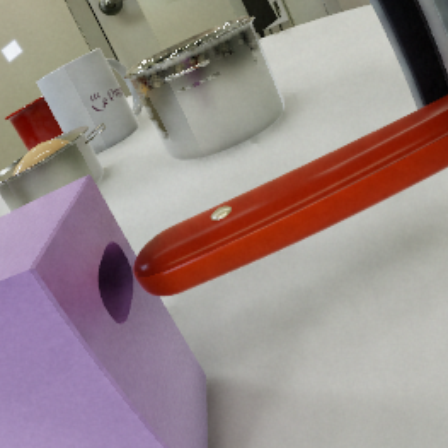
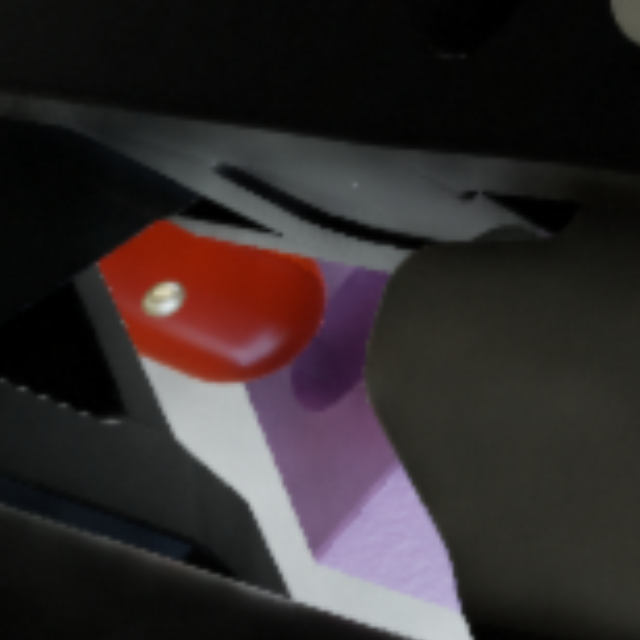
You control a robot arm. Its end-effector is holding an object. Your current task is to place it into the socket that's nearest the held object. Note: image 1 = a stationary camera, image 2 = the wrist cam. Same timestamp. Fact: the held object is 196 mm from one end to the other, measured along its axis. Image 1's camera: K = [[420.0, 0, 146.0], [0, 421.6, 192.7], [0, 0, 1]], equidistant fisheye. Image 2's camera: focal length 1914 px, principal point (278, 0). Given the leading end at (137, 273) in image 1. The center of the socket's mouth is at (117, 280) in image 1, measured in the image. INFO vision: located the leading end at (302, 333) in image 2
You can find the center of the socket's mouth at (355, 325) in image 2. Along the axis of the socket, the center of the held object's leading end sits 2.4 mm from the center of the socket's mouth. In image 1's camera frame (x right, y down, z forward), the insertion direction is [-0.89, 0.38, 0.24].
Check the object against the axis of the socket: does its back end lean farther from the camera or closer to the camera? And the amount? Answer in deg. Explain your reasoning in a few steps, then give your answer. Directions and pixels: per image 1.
If it were straight, the object would be seen about 71° from end-on
It's seen about 67° from end-on
Its back end leans 71 - 67 = 4° closer to the camera, so its leading end points farther from the camera
So: closer, 4°
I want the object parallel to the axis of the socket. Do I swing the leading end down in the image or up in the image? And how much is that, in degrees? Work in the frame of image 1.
up, 1°
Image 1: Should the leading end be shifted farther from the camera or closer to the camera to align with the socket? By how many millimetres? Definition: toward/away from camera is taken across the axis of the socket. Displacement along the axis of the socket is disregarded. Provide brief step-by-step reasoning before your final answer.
Image 1: leading end at (137, 273), socket at (117, 280)
Image 2: leading end at (302, 333), socket at (355, 325)
Let g be the gap along the axis, d the offset away from image 1's camera, and s the offset downward in image 1
s ≈ 0.2 mm
In image 1 it looks 4.1 mm out along the axis: 0.93 g + 0.37 d = 4.1
In image 2 it looks 2.8 mm across the axis (down is positive): 0.57 d - 0.82 s = 2.8
Solving: g = 2.3 mm, d = 5.2 mm
So: closer, 5.2 mm
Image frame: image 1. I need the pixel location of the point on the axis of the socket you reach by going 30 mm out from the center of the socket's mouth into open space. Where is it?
(272, 219)
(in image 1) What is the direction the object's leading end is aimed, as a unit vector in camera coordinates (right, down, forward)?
[-0.86, 0.40, 0.30]
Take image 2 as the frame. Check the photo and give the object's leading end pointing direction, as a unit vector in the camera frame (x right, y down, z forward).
[0.71, 0.42, 0.56]
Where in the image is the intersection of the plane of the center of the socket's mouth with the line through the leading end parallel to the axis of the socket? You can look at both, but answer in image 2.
(320, 341)
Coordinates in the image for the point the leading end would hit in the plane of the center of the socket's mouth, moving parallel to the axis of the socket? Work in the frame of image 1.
(126, 277)
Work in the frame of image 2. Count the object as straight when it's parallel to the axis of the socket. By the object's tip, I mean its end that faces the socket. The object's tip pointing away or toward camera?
away
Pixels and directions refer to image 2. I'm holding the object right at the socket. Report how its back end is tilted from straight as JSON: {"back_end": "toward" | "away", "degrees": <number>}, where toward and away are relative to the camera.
{"back_end": "toward", "degrees": 4}
